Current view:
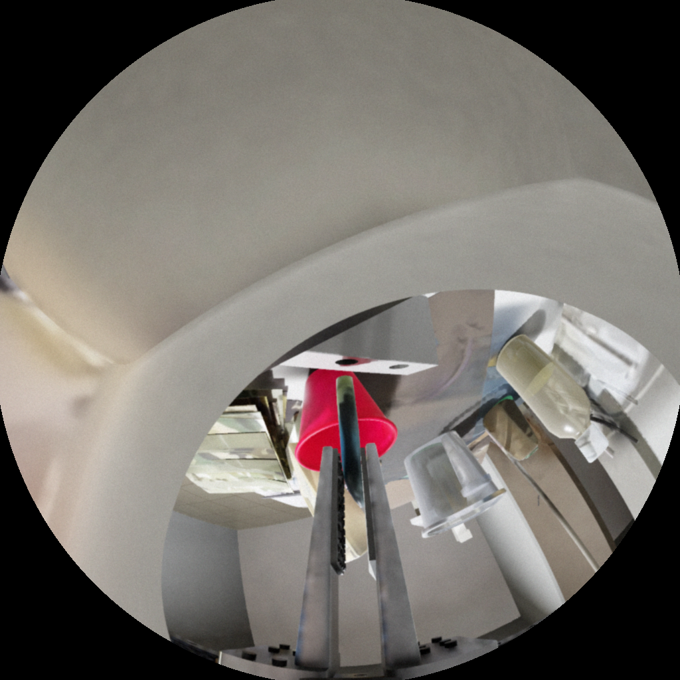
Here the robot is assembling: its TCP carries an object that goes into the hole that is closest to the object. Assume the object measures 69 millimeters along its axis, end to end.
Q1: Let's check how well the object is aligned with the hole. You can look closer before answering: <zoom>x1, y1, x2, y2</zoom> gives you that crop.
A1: <zoom>290, 320, 400, 430</zoom>
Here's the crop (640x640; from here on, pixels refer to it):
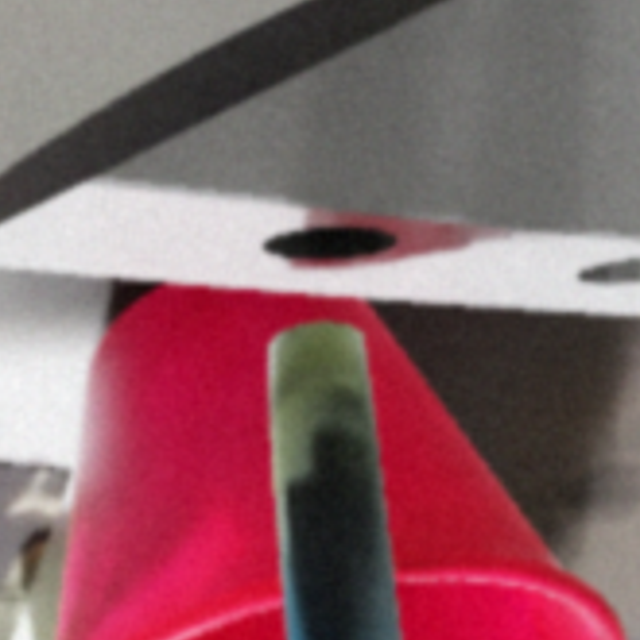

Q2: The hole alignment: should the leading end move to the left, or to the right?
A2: Right

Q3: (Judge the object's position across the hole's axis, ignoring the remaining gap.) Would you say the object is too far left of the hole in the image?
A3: Yes

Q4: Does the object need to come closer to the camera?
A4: Yes.

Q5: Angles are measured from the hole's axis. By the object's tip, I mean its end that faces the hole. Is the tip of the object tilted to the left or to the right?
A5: The tip is tilted to the left.

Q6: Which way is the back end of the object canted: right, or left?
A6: It's canted right.

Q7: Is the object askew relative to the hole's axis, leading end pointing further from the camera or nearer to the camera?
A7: Further

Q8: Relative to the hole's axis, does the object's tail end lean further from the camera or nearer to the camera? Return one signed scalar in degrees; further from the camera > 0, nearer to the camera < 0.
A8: -17
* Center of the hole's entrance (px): [329, 244]
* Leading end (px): [316, 344]
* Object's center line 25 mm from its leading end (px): [339, 593]
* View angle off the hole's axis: 76 degrees
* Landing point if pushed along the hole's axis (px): [313, 257]
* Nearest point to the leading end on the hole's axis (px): [332, 334]
